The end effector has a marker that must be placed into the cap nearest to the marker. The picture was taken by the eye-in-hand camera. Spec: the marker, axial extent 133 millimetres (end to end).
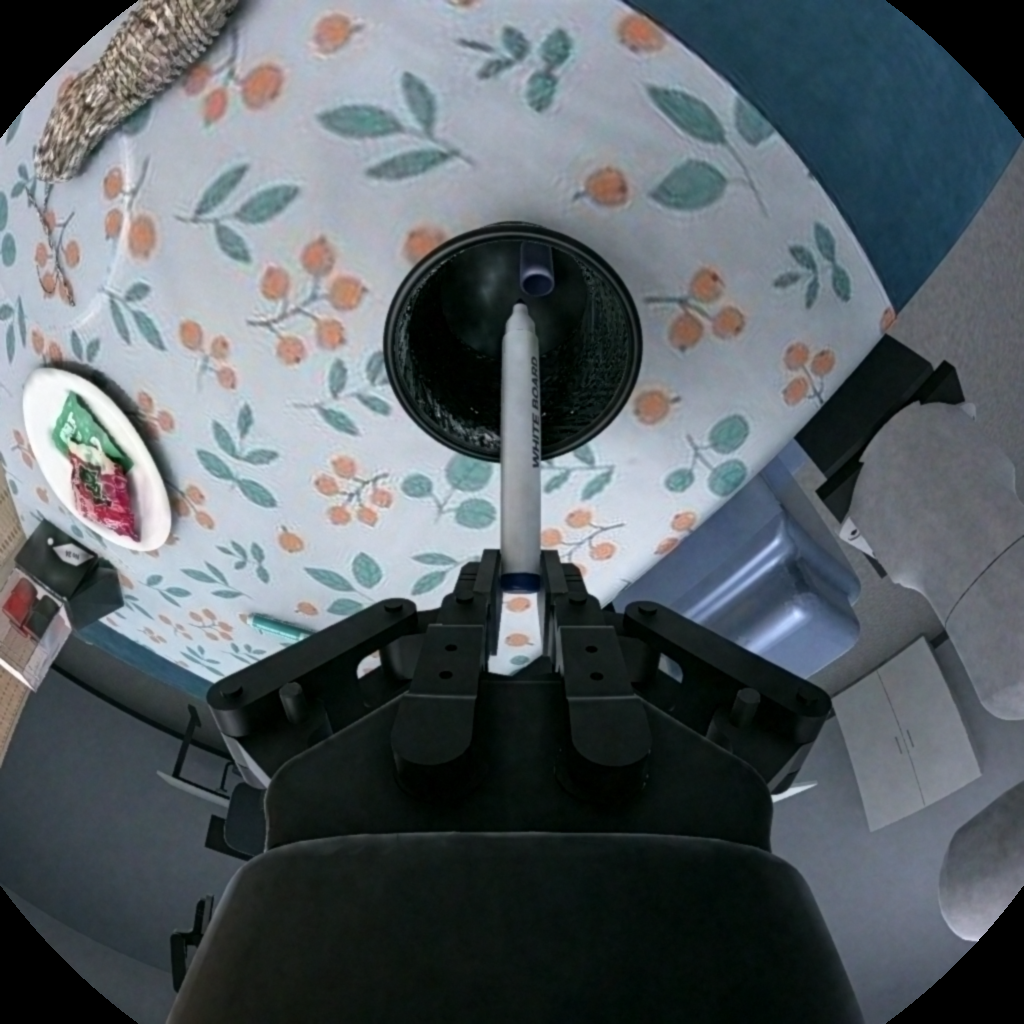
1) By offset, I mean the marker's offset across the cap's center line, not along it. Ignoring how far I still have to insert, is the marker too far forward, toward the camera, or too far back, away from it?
It's too far back.
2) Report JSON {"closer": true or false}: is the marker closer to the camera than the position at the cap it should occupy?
{"closer": false}
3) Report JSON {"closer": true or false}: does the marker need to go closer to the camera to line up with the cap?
{"closer": true}
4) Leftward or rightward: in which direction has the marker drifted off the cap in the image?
Leftward
